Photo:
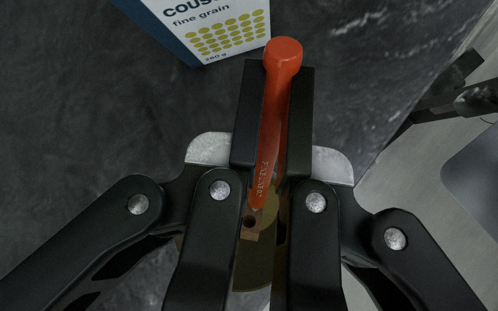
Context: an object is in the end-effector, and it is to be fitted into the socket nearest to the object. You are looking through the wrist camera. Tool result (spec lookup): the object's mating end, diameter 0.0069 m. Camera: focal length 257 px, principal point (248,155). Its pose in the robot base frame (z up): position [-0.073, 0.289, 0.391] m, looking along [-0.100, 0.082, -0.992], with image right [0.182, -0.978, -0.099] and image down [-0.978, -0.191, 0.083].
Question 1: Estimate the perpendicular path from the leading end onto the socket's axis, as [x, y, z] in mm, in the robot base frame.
[1.4, 3.5, -1.3]
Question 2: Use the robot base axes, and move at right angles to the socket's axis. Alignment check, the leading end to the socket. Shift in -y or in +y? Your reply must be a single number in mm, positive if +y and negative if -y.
3.5
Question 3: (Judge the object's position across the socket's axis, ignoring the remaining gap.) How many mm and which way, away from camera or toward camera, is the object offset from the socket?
2.2 mm toward the camera.
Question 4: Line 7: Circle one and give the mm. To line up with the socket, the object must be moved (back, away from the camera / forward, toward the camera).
Back, away from the camera, 2.2 mm
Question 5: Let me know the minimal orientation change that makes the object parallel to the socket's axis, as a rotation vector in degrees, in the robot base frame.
[0, 5, 0]
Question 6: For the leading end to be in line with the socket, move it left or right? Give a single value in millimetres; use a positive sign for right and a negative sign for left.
-3.4
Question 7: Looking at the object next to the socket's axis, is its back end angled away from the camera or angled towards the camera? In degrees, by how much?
Towards, 5 deg
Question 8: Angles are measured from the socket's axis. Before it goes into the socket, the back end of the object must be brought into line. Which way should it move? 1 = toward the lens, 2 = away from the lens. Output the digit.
2
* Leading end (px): (254,211)
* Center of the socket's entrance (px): (249,221)
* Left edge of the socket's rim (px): (242,220)
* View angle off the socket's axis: 22 deg
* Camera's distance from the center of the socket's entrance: 23.3 cm
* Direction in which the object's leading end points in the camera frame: [-0.04, 0.51, 0.86]
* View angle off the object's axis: 19 deg
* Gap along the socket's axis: 27.1 mm
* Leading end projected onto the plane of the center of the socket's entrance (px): (252,224)
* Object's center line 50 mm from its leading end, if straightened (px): (259,179)
